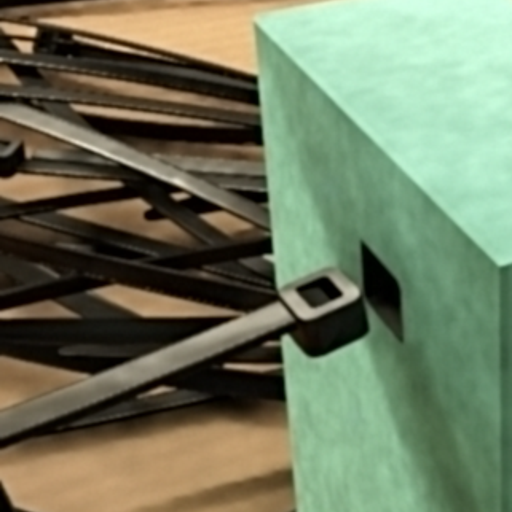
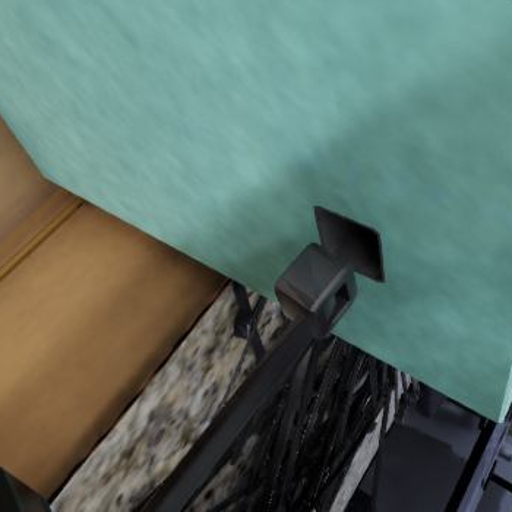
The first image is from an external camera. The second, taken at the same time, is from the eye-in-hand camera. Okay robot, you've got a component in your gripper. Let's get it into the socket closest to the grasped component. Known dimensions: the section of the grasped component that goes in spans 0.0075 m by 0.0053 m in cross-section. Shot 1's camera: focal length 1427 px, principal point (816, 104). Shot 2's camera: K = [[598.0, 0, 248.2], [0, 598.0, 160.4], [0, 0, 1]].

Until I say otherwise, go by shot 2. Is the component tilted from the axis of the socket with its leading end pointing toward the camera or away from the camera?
Toward
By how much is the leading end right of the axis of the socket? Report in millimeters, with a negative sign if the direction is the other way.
0.2
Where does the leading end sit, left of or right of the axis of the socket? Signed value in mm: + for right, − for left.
0.2
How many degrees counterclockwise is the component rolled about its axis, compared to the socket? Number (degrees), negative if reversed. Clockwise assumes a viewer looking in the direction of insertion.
-1
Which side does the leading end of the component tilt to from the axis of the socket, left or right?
Right
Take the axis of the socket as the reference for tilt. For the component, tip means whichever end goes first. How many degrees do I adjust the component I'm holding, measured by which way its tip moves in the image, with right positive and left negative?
-3°
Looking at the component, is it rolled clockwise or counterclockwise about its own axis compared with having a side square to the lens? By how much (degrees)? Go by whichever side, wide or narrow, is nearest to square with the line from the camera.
Counterclockwise, 23 degrees
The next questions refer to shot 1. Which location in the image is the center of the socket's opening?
(381, 290)
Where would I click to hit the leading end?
(357, 297)
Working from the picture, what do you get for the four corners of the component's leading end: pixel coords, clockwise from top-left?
(339, 259), (370, 295), (375, 334), (345, 298)
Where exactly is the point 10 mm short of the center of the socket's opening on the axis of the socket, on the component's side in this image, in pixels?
(285, 319)
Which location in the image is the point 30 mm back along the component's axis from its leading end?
(43, 416)
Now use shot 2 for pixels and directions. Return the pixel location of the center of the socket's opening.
(349, 245)
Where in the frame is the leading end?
(338, 264)
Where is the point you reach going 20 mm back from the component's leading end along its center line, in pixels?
(214, 427)
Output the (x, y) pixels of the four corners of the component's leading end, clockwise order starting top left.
(314, 234), (356, 257), (362, 293), (323, 271)
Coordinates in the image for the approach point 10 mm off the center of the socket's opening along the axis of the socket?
(299, 320)
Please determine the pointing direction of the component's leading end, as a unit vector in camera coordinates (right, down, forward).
[0.63, -0.67, 0.40]
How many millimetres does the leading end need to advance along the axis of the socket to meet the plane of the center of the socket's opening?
2.6 mm
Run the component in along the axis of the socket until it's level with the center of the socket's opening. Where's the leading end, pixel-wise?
(351, 246)
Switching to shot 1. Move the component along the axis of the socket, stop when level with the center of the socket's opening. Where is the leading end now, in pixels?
(381, 289)
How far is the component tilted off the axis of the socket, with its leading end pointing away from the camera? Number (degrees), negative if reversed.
-1
